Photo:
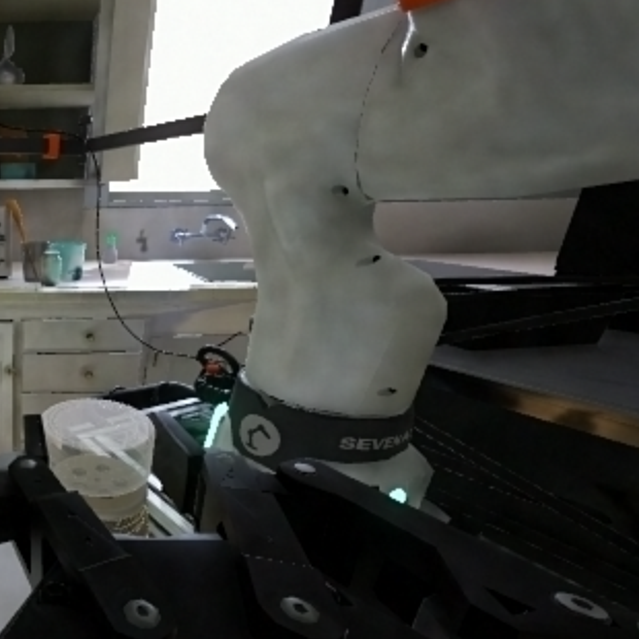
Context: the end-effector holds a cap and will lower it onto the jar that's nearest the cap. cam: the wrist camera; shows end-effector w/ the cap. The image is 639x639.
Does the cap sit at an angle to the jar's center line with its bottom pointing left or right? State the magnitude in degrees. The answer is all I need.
0°
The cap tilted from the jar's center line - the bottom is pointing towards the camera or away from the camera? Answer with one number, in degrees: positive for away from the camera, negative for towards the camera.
0
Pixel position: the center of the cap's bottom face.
[92, 461]
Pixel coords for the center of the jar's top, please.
[97, 479]
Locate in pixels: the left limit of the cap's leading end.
[38, 455]
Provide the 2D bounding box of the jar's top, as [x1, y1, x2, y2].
[49, 453, 148, 512]
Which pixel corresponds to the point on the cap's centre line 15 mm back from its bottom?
[95, 429]
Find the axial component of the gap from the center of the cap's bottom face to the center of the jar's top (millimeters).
8.6 mm
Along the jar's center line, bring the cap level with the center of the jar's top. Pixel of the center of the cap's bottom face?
[91, 479]
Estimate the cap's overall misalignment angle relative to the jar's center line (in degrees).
0°
